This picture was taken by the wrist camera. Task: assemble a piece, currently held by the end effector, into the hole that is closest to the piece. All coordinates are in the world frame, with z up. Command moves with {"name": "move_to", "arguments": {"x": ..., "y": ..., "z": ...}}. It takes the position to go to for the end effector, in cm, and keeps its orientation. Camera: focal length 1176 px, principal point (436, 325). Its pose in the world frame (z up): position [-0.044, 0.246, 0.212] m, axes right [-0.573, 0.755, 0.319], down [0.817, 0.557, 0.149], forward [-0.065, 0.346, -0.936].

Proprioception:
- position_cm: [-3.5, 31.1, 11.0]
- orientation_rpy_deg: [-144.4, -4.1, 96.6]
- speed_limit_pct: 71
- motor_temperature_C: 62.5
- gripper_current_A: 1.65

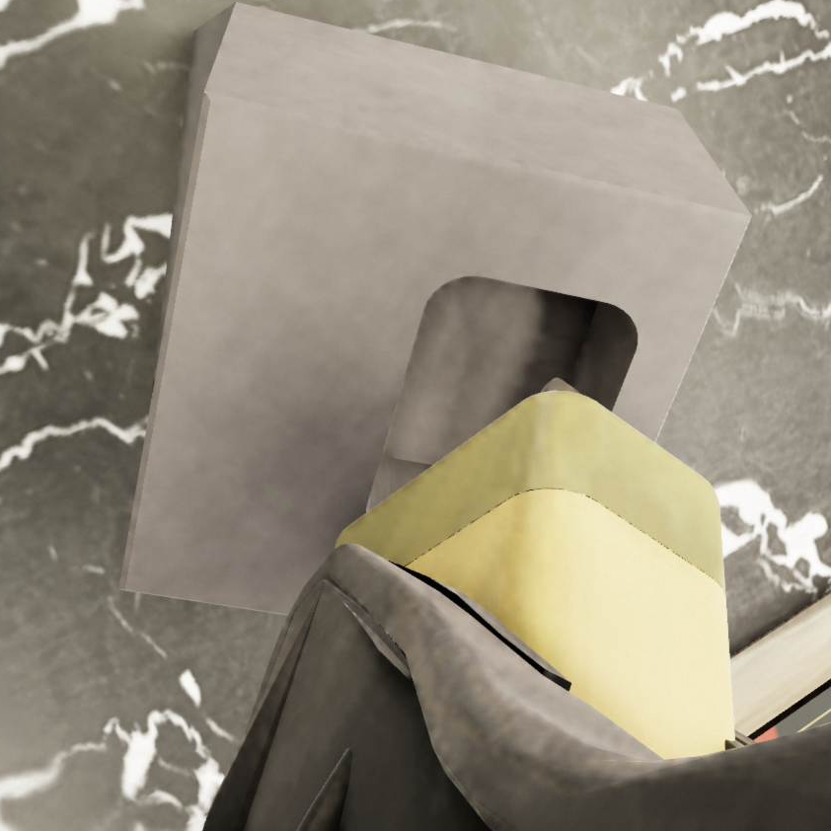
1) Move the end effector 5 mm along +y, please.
{"name": "move_to", "arguments": {"x": -3.5, "y": 31.6, "z": 11.0}}
